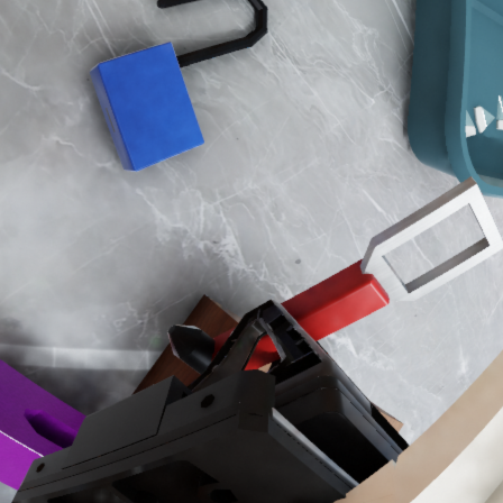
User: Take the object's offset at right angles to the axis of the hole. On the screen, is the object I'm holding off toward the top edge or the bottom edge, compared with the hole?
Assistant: bottom
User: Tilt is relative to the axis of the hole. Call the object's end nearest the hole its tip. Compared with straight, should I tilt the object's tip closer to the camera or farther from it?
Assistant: Closer to the camera.
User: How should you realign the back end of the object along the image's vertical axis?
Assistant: Tilt it up
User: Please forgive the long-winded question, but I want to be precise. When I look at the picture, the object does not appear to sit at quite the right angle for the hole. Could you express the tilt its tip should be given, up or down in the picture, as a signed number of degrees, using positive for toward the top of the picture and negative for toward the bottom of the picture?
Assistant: -8°
